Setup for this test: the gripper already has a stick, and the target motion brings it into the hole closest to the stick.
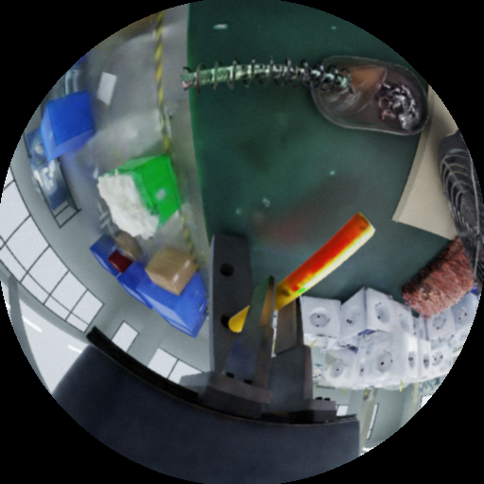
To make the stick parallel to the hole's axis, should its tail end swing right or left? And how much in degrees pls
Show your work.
Leading end at [234, 325]
50 mm back along its center line: [266, 304]
If it were straight, that would be at [253, 313]
The difference has a component of 15.8 px right
At about 1.15 px/mm, that's 15.8 / 1.15 = 13.7 mm
Its tail end leans asin(13.7 / 50) = 16° that way, so its leading end points left
Final answer: 16° left

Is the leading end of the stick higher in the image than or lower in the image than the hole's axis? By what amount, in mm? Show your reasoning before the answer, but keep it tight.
Leading end at [234, 325], hole at [228, 320]
Gap along the axis ≈ 6.2 mm
Pushed straight in, it lands at [233, 326]
Its miss has a component of 5.5 px down in the image
Scale that way ≈ 0.89 px/mm
Offset = 5.5 / 0.89 = 6.2 mm
Final answer: 6.2 mm lower

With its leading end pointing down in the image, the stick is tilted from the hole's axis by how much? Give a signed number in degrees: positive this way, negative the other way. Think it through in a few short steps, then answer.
Leading end at [234, 325]
50 mm back along its center line: [266, 304]
If it were straight, that would be at [253, 313]
The difference has a component of 11.2 px up in the image
At about 1.18 px/mm, that's 11.2 / 1.18 = 9.5 mm
Its tail end leans asin(9.5 / 50) = 11° that way, so its leading end points down in the image
Final answer: 11

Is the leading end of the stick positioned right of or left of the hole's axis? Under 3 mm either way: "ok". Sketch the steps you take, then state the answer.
Leading end at [234, 325], hole at [228, 320]
Gap along the axis ≈ 6.2 mm
Pushed straight in, it lands at [233, 326]
Its miss has a component of 4.3 px right
Scale that way ≈ 0.92 px/mm
Offset = 4.3 / 0.92 = 4.7 mm
Final answer: Right

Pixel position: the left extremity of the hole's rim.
[220, 319]

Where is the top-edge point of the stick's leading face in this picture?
[234, 318]

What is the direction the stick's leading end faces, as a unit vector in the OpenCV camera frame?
[-0.56, 0.65, 0.51]
